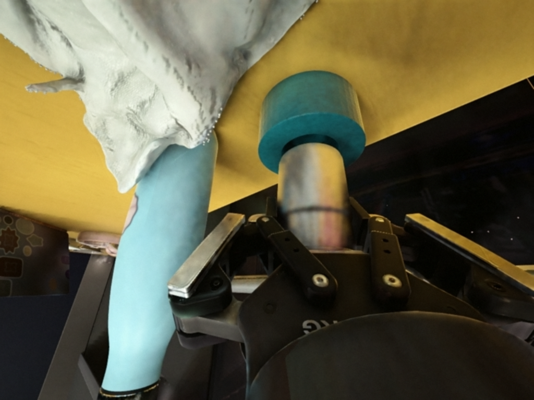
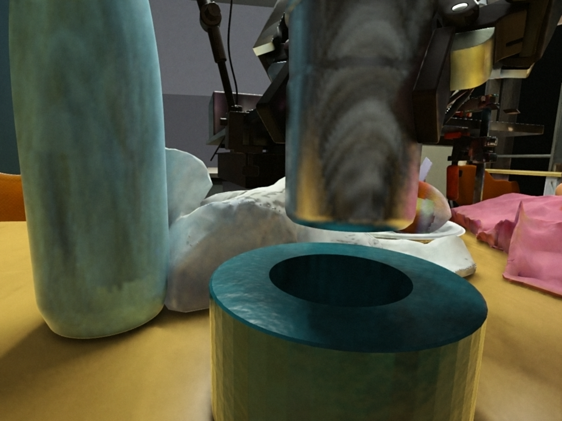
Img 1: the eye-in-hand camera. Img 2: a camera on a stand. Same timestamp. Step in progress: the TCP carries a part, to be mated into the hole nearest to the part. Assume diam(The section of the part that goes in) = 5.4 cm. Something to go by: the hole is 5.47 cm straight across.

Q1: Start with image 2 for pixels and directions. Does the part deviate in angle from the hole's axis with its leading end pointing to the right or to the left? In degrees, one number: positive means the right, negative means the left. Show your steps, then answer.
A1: Leading end at (346, 223)
50 mm back along its center line: (353, 102)
If it were straight, that would be at (353, 101)
The difference has a component of 0.0 px to the left
At about 2.54 px/mm, that's 0.0 / 2.54 = 0.0 mm
Its rear end leans asin(0.0 / 50) = 0° that way
Answer: 0

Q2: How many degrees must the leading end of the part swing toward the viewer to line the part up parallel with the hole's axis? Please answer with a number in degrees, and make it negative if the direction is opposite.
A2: -3

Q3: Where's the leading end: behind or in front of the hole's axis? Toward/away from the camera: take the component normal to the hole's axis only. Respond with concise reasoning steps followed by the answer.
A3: Image 2: leading end at (346, 223), hole at (338, 274)
Image 1: leading end at (309, 161), hole at (309, 153)
Let g be the gap along the axis, d the offset away from image 2's camera, and s the offset to the right in image 2
s ≈ 2.4 mm
In image 2 it looks 21.7 mm out along the axis: 0.94 g + 0.35 d = 21.7
In image 1 it looks 6.3 mm out along the axis: 0.81 g - 0.58 d - 0.11 s = 6.3
Solving: g = 18.0 mm, d = 13.8 mm
Answer: Behind

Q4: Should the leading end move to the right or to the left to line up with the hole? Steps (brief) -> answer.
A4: Leading end at (346, 223), hole at (338, 274)
Gap along the axis ≈ 18.1 mm
Pushed straight in, it lands at (344, 264)
Its miss has a component of 5.9 px to the right
Scale that way ≈ 2.46 px/mm
Offset = 5.9 / 2.46 = 2.4 mm
Answer: Left

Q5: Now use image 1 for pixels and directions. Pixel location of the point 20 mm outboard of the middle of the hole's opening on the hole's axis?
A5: (310, 171)

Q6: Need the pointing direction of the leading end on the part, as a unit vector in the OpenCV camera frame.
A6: [0.05, -0.89, 0.45]

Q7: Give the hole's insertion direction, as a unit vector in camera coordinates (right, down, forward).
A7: [0.03, -0.92, 0.40]

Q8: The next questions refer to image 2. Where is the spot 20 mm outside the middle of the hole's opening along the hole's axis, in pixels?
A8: (340, 225)

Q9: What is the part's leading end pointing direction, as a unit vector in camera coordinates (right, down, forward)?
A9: [-0.03, 0.99, 0.11]

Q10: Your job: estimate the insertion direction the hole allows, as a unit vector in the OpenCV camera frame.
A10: [-0.02, 0.99, 0.16]

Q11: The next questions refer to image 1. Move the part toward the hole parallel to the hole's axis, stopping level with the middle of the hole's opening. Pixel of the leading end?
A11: (308, 144)

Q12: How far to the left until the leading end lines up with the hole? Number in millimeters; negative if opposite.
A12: -0.2
